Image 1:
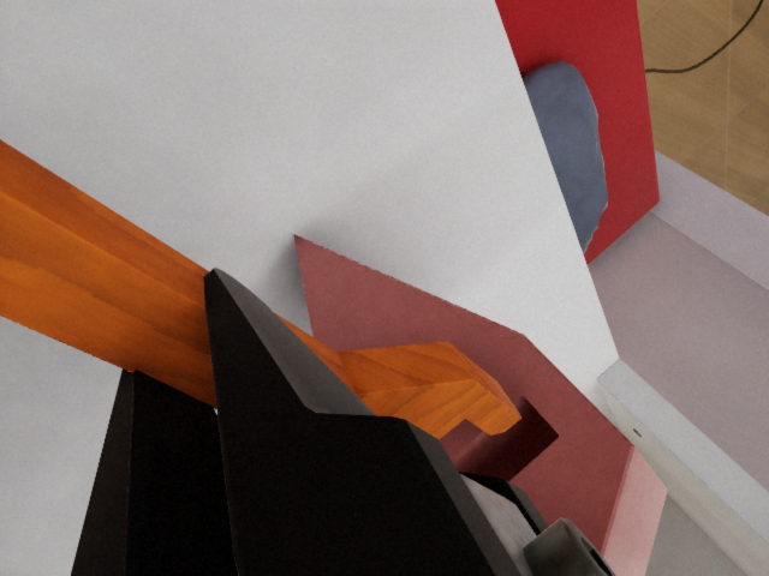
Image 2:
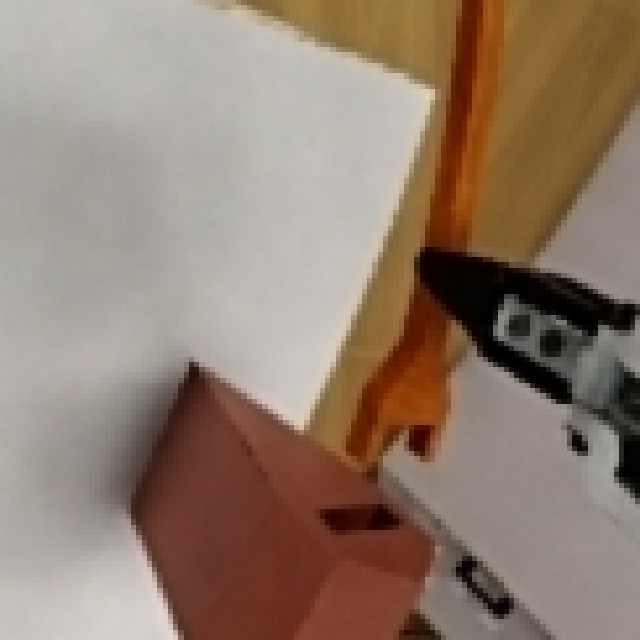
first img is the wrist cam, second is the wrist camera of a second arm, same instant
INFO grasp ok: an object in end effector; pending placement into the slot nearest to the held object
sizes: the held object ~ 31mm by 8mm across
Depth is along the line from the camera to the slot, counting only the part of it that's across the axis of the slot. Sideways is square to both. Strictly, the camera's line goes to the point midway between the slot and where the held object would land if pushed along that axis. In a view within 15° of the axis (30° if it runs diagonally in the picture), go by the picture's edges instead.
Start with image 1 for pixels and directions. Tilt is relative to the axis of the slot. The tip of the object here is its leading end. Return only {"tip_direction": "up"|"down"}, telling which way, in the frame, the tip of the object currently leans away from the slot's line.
{"tip_direction": "down"}
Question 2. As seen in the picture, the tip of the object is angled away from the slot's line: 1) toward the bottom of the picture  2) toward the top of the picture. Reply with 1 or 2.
1
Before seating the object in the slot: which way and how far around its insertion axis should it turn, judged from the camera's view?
counterclockwise 5°
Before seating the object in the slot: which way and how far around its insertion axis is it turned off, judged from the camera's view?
clockwise 5°
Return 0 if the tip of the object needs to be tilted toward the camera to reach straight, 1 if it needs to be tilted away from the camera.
1
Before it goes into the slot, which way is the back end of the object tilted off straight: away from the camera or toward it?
The back end is tilted 9° away from the camera.
